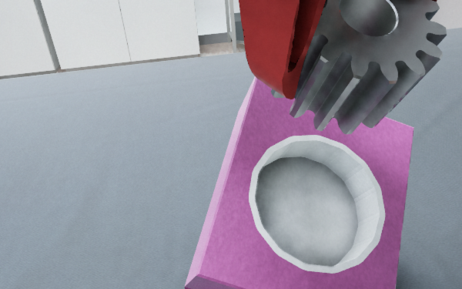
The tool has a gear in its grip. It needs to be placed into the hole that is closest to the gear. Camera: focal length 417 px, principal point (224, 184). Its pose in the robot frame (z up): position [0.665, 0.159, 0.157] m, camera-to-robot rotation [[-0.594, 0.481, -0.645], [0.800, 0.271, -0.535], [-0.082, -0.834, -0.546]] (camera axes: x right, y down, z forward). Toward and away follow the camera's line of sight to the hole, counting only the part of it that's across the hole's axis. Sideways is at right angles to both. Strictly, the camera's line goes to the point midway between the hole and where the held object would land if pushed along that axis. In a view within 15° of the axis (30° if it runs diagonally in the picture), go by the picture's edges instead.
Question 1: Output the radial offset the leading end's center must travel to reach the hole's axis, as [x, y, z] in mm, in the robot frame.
[16.9, 17.9, -20.3]

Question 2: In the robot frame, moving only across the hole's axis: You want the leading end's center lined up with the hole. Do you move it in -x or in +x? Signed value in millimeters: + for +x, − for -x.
17

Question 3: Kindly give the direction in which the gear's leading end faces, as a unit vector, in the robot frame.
[-0.32, -0.51, -0.80]

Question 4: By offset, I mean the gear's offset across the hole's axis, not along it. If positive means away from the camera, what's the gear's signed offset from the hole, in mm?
+18 mm

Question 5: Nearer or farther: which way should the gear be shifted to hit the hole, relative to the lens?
Nearer

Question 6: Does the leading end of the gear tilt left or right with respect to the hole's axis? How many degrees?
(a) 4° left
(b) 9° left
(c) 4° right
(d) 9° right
c

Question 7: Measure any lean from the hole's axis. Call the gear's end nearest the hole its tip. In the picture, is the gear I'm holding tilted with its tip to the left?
No

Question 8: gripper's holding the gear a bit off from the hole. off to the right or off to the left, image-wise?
to the left

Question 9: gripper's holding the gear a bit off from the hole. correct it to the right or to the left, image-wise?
to the right
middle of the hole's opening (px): (318, 200)
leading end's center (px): (330, 74)
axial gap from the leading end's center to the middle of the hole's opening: 28 mm
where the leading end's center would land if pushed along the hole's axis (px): (297, 118)
